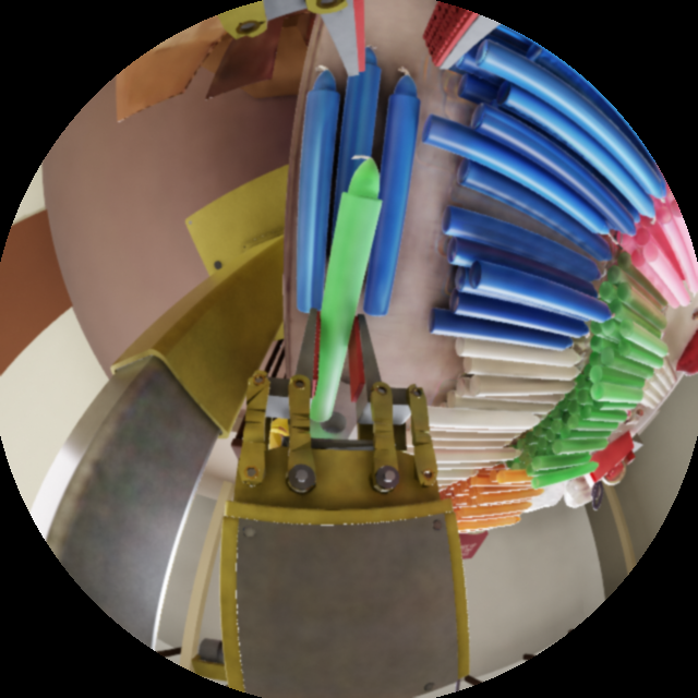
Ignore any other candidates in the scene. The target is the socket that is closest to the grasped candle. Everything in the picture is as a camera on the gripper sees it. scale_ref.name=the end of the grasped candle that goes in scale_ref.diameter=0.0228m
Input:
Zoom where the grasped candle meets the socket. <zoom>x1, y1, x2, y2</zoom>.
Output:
<zoom>250, 320, 380, 450</zoom>
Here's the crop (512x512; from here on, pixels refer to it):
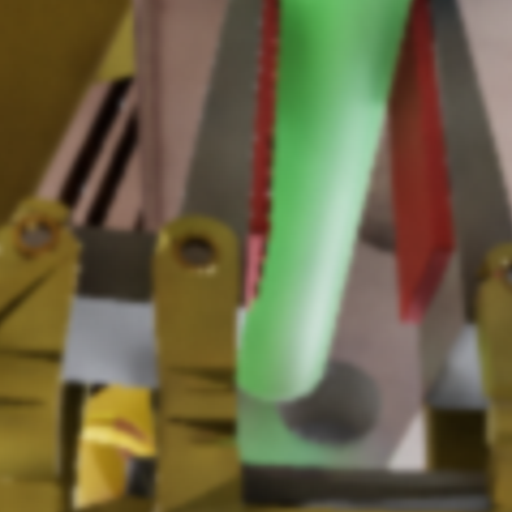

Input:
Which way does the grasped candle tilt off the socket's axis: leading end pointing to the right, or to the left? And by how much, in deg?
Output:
Left, 5°

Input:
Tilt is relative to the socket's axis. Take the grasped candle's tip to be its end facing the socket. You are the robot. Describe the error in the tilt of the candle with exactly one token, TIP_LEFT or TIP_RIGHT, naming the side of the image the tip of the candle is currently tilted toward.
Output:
TIP_LEFT

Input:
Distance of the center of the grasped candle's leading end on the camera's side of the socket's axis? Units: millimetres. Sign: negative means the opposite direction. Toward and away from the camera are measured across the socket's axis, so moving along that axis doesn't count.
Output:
1.7

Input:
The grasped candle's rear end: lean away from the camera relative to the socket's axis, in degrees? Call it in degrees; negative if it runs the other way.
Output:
1

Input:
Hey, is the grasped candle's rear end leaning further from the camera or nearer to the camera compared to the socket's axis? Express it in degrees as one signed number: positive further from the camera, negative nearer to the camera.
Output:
1
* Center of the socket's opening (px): (329, 401)
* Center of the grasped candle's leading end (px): (274, 364)
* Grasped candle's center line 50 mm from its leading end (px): (302, 210)
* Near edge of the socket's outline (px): (327, 445)
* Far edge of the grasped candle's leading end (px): (277, 328)
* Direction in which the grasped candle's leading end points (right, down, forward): [-0.19, 0.80, 0.57]
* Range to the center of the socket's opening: 24.6 cm
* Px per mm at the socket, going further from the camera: 3.2
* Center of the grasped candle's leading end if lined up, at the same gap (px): (332, 362)
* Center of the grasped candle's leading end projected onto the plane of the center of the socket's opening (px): (273, 403)
